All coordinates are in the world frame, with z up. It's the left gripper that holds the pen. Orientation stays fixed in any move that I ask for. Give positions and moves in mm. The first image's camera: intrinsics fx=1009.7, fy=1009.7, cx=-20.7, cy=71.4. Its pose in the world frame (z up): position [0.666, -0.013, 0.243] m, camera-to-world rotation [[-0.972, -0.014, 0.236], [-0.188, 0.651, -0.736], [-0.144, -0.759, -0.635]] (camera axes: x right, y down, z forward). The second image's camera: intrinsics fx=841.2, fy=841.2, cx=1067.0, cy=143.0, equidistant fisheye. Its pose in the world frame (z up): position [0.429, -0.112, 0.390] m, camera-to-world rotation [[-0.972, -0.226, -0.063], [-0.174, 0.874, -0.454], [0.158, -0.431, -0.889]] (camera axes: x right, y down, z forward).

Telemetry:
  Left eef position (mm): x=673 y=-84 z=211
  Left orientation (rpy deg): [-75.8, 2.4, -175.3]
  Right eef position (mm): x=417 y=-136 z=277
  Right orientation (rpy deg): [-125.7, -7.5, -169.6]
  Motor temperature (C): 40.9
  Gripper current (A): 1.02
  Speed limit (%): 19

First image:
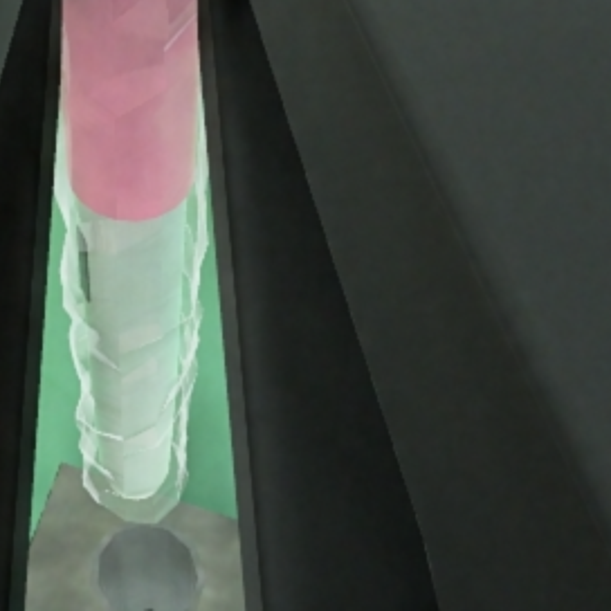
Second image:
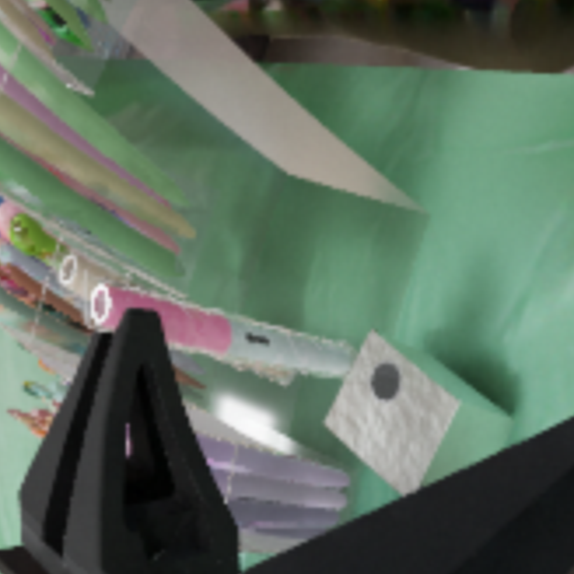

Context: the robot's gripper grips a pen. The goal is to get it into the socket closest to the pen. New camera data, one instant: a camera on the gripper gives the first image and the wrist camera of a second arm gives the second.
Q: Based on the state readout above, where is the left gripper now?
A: x=673 y=-84 z=211

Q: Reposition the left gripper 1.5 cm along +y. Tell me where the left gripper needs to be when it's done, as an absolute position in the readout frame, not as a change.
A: x=673 y=-69 z=211

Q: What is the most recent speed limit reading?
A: 19%
